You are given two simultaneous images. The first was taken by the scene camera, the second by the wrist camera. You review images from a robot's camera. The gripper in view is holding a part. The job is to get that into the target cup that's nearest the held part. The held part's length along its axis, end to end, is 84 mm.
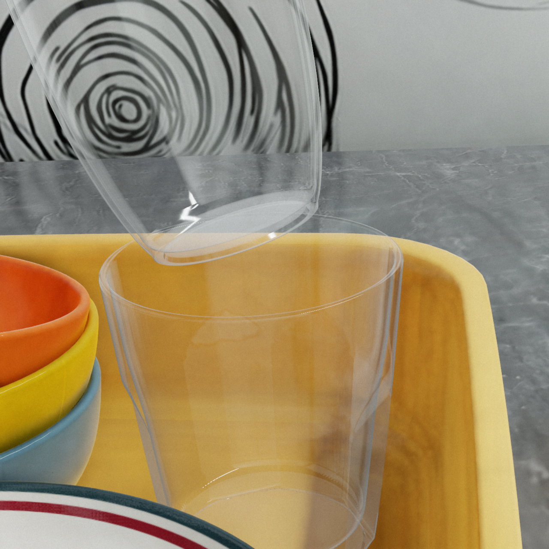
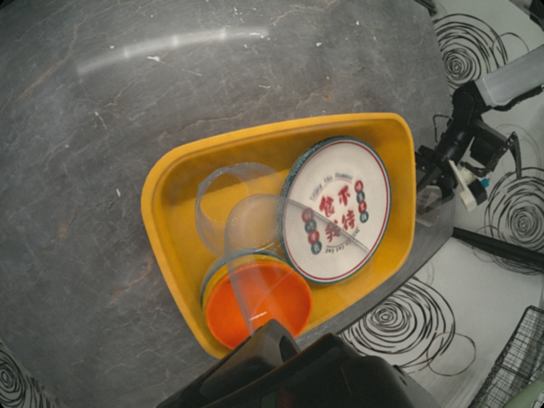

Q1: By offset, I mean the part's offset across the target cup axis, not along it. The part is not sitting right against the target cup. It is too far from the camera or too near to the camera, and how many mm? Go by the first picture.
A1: Too near to the camera, by 1 mm.
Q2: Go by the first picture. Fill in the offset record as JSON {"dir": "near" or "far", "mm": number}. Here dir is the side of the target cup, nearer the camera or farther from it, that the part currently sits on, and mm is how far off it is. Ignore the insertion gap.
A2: {"dir": "near", "mm": 1}
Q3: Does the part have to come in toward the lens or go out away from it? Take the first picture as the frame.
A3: out
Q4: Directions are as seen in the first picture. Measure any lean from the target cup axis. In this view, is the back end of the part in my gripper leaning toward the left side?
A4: Yes
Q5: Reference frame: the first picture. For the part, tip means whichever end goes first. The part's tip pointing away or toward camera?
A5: toward
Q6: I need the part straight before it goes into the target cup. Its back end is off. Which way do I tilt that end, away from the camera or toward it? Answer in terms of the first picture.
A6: Toward the camera.
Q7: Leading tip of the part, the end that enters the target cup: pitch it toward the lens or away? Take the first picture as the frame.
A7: Away
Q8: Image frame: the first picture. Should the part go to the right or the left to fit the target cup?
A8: It should go to the right.
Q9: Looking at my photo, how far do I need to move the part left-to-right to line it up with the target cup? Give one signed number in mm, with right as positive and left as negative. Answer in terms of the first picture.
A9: +3 mm
